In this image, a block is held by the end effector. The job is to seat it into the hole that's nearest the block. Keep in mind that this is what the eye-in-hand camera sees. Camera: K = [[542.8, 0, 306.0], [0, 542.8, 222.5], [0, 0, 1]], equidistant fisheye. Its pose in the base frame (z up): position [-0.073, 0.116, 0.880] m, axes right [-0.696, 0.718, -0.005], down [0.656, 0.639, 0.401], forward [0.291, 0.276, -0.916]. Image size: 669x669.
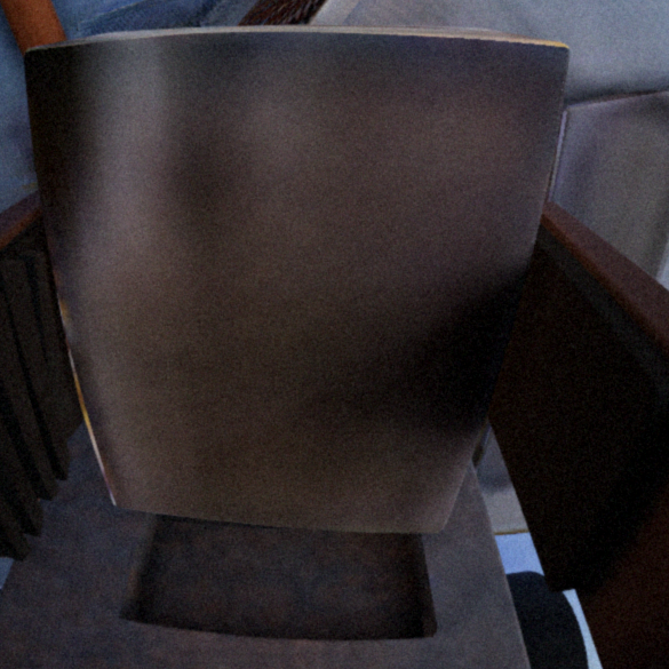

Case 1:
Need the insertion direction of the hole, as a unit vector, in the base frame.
[0.74, 0.68, 0.00]

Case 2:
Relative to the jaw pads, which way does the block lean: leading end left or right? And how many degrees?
1° left

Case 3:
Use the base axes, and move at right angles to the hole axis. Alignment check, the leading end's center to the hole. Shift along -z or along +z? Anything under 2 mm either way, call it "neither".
+z

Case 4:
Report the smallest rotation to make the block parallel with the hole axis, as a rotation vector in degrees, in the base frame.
[0, 0, 1]

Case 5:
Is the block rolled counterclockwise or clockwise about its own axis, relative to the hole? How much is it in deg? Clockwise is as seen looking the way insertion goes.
1° clockwise

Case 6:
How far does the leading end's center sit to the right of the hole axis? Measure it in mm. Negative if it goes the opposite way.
0.8

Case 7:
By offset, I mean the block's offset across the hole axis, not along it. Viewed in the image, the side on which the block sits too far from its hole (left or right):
Right

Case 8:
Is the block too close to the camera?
No.

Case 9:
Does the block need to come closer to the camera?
Yes.

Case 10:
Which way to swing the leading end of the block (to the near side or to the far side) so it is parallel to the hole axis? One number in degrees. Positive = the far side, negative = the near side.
1

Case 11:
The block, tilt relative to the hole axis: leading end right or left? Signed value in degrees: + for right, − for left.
-1
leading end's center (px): x=283, y=471
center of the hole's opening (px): x=279, y=566
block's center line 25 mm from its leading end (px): x=285, y=349
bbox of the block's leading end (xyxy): [116, 406, 445, 535]
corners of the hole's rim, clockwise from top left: x=150, y=492, x=415, y=500, x=438, y=635, x=117, y=625
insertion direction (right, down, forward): [-0.03, 0.92, 0.40]
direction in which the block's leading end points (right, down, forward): [-0.04, 0.92, 0.39]
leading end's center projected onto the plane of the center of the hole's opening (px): x=283, y=543
